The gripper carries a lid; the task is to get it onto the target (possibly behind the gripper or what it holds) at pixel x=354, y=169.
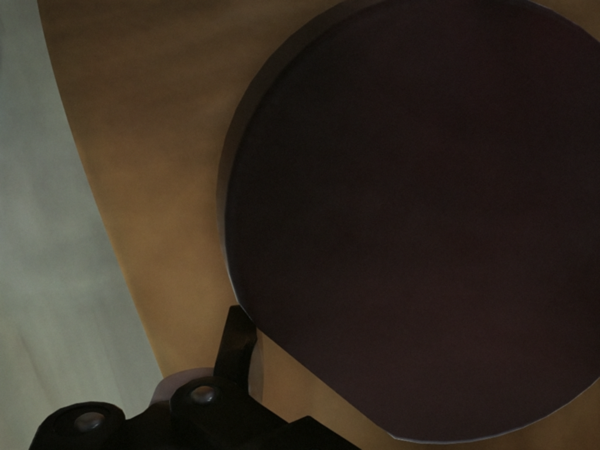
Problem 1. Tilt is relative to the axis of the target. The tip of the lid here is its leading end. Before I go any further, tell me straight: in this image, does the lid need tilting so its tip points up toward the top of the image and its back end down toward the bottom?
No

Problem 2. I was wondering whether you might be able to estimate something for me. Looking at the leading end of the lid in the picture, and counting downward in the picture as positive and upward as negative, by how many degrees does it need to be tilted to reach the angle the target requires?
+5°

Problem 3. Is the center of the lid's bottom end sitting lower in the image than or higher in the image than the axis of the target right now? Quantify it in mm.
6.5 mm lower

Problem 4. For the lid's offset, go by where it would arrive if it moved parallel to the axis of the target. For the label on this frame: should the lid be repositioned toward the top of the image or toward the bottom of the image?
Top

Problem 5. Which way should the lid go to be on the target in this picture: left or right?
left

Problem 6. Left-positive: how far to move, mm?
9.2 mm
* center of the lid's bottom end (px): (420, 214)
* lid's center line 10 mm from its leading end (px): (430, 227)
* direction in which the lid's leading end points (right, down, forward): [-0.03, -0.30, 0.95]

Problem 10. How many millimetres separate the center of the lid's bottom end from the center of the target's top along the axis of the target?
Hard to tell from nearly end-on: about 24 to 43 mm. A side view would help.
